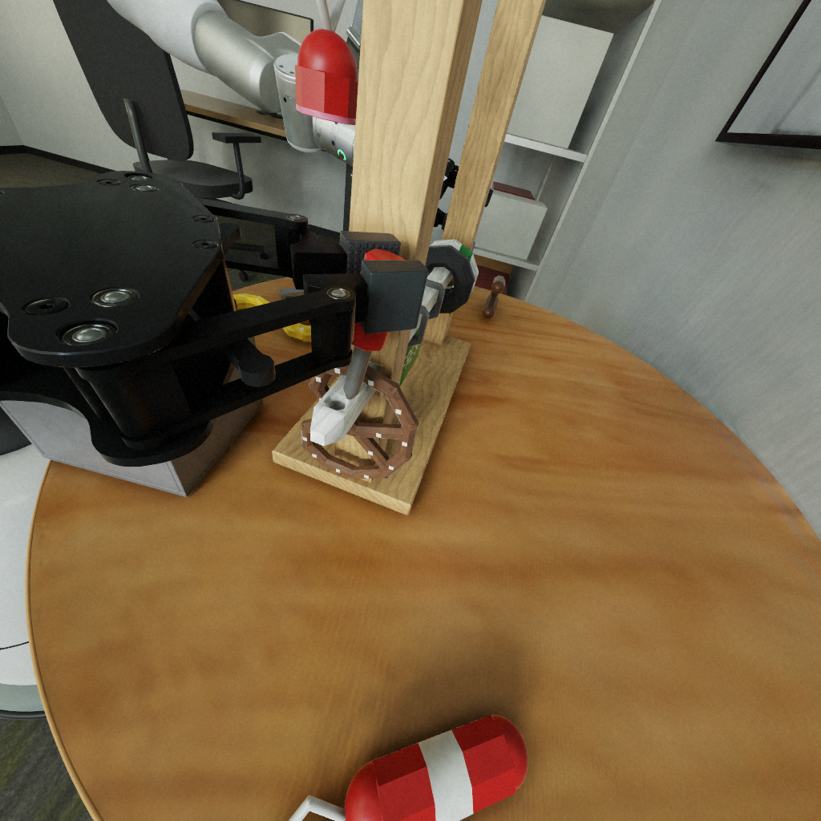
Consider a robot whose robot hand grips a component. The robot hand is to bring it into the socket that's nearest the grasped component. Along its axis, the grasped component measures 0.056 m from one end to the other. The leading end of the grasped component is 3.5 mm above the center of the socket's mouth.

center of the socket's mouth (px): (337, 401)
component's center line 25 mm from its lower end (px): (364, 345)
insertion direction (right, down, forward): [-0.19, 0.73, 0.66]
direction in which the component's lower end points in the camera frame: [-0.32, 0.71, 0.62]
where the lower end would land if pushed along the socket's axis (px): (348, 404)
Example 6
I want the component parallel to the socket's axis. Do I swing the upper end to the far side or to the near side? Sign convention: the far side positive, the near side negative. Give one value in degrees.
0
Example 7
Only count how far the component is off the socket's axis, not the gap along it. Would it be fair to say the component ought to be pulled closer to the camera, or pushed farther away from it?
pushed
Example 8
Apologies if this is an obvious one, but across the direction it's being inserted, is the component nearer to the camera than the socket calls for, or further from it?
nearer
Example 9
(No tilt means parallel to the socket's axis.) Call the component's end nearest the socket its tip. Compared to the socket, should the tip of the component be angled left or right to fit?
Right.
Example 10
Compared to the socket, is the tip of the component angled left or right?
Left.
